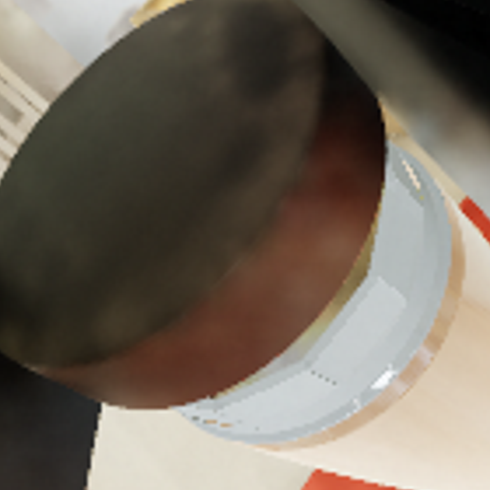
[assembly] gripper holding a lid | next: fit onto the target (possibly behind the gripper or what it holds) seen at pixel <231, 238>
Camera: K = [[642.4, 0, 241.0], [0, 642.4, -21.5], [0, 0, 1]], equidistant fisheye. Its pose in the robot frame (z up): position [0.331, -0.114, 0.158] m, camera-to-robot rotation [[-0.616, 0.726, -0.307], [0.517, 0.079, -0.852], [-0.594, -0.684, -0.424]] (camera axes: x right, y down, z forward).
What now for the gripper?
It's lined up and straight, so push it straight on.
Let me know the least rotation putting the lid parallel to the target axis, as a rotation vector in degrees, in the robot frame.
[1, 0, 0]
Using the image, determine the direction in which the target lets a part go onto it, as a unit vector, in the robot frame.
[0.00, 0.00, -1.00]
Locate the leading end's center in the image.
(191, 209)
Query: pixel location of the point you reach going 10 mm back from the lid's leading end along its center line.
(134, 163)
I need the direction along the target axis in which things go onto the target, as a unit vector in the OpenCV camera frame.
[0.59, 0.68, 0.42]
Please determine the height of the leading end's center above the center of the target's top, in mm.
7.3 mm
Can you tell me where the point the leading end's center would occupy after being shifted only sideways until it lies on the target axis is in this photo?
(193, 209)
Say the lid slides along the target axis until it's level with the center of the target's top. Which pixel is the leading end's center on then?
(229, 237)
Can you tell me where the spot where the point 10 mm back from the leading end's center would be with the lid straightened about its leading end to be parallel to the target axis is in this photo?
(133, 163)
